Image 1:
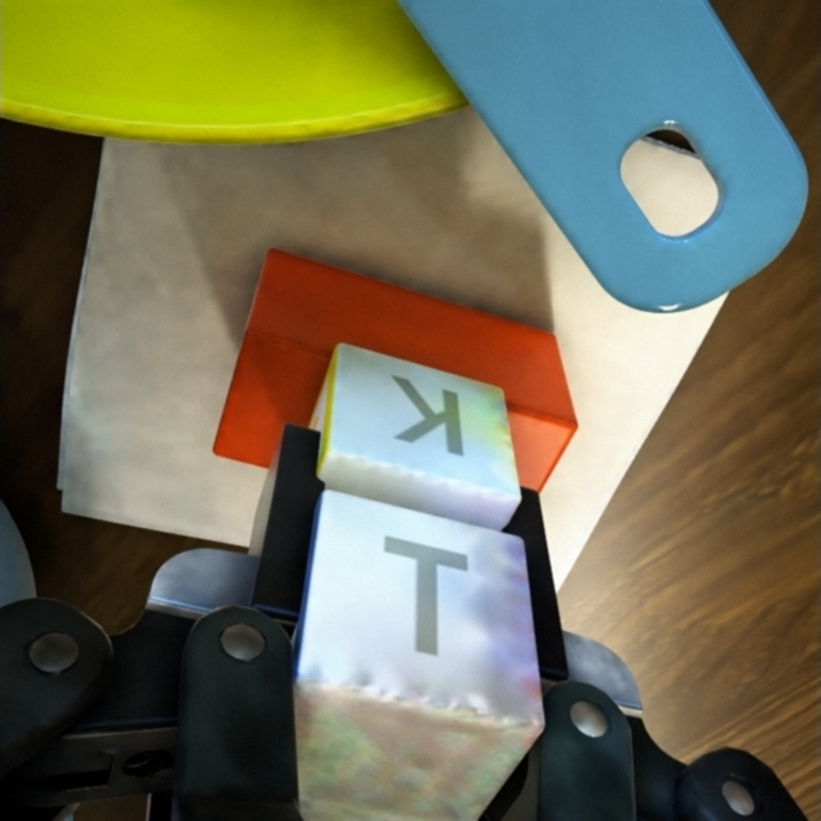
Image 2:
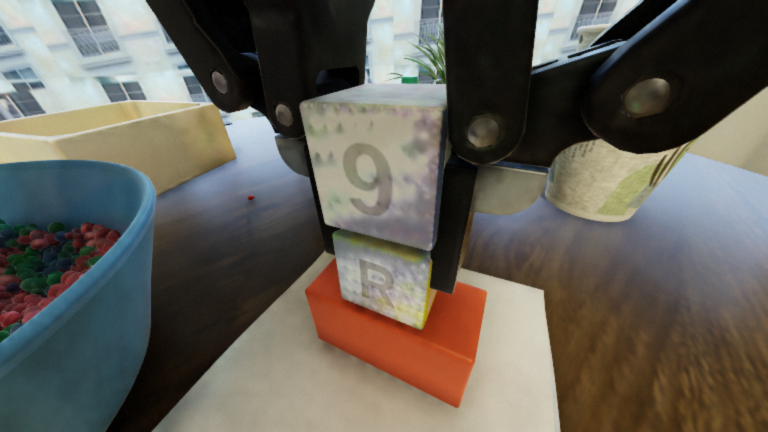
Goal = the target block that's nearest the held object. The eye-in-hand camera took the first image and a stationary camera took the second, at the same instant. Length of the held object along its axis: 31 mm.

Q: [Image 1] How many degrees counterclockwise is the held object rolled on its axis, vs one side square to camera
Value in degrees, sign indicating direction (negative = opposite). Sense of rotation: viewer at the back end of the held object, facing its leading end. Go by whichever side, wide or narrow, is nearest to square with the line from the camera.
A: -16

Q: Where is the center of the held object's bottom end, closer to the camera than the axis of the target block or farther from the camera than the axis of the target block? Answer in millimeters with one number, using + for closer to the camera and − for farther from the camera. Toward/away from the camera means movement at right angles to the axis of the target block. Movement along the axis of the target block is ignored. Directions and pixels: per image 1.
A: -2

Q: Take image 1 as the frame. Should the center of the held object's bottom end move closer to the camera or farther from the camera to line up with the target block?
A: Closer

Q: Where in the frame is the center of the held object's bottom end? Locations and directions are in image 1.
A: (393, 579)

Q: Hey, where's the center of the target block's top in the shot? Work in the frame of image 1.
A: (395, 545)

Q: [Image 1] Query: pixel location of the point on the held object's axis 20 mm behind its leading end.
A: (389, 695)

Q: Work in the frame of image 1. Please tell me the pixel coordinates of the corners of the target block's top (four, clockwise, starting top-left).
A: (326, 448), (525, 499), (453, 626), (276, 587)

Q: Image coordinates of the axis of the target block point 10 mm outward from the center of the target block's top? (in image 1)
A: (395, 596)

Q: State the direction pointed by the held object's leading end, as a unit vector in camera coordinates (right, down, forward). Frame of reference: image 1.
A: [0.01, -0.60, 0.80]

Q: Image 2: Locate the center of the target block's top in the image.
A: (397, 218)

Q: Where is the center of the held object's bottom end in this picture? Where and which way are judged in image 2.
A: (396, 208)

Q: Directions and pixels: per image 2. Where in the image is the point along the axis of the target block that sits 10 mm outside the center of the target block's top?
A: (397, 189)

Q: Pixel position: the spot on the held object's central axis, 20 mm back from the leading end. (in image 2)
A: (395, 139)

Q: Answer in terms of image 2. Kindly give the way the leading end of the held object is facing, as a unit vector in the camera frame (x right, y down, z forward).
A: [0.04, 0.83, 0.56]

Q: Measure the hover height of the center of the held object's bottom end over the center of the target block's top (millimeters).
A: 5

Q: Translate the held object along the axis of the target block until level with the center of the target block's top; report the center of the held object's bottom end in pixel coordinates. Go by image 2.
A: (396, 222)

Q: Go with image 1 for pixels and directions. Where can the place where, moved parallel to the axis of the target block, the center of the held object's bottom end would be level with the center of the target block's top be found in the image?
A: (393, 555)

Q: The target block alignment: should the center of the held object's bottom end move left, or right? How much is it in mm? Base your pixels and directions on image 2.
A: 0 mm

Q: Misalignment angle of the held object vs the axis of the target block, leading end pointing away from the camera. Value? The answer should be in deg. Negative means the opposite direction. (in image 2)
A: 0
